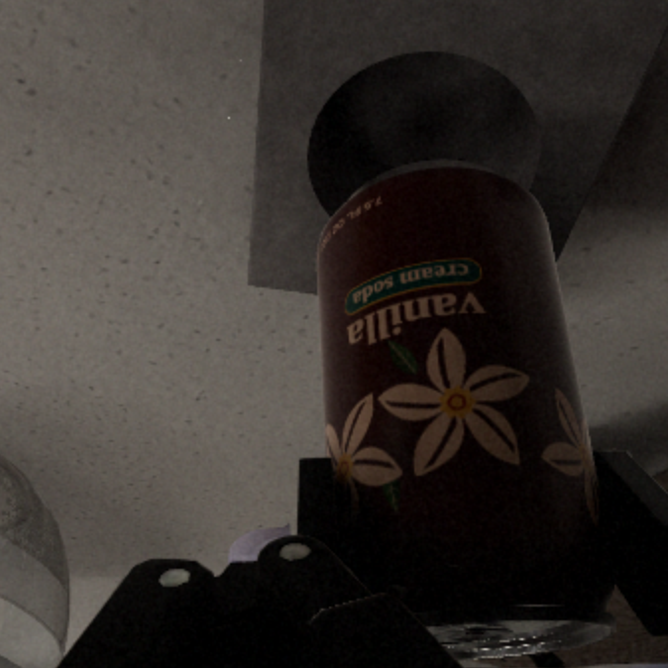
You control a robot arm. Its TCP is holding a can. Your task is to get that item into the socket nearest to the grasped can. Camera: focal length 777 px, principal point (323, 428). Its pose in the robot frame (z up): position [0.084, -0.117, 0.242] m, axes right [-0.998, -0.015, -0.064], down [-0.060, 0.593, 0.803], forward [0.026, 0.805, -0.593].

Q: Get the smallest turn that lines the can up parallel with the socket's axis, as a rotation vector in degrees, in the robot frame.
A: [13, 6, 0]
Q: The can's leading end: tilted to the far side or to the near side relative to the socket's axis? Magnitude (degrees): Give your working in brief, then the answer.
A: If it were straight, the can would be seen about 39° from end-on
It's seen about 52° from end-on
Its tail end leans 52 - 39 = 13° to the far side, so its leading end points to the near side
Answer: Near side, 13°
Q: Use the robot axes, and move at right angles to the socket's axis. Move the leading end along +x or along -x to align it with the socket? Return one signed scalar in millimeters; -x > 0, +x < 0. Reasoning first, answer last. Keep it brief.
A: Move right ≈ -1.1 mm, along [-0.99, -0.14, 0.00]
Move to the far side ≈ -9.5 mm, along [-0.14, 0.99, 0.00]
x: -1.1 × -0.99 + -9.5 × -0.14 = 2.4 mm
Answer: -2.4
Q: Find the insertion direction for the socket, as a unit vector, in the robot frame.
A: [0.00, 0.00, -1.00]
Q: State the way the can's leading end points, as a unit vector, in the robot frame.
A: [0.10, -0.22, -0.97]
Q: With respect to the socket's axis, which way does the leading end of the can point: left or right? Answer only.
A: Left
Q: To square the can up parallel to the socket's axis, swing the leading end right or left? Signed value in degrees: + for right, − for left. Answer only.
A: 4
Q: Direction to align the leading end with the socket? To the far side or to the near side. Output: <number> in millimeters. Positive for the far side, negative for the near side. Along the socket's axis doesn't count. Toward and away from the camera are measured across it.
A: -9.5
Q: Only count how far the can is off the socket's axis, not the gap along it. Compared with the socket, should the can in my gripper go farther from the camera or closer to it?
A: It should go closer to the camera.
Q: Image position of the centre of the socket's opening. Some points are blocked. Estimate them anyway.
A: (421, 164)
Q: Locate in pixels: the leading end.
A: (427, 223)
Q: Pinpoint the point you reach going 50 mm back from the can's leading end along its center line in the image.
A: (447, 399)
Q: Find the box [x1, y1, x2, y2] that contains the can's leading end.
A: [335, 156, 522, 276]
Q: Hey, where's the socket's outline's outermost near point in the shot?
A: (419, 51)
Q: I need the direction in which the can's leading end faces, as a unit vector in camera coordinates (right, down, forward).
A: [-0.04, -0.91, 0.40]
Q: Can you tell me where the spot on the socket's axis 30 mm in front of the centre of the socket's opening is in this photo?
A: (423, 242)
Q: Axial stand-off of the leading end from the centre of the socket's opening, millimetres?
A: 11.3 mm
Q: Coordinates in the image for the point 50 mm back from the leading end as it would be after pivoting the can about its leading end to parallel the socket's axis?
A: (431, 372)
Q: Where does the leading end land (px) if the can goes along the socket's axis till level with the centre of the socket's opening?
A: (426, 195)
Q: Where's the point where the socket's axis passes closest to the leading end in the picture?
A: (422, 191)
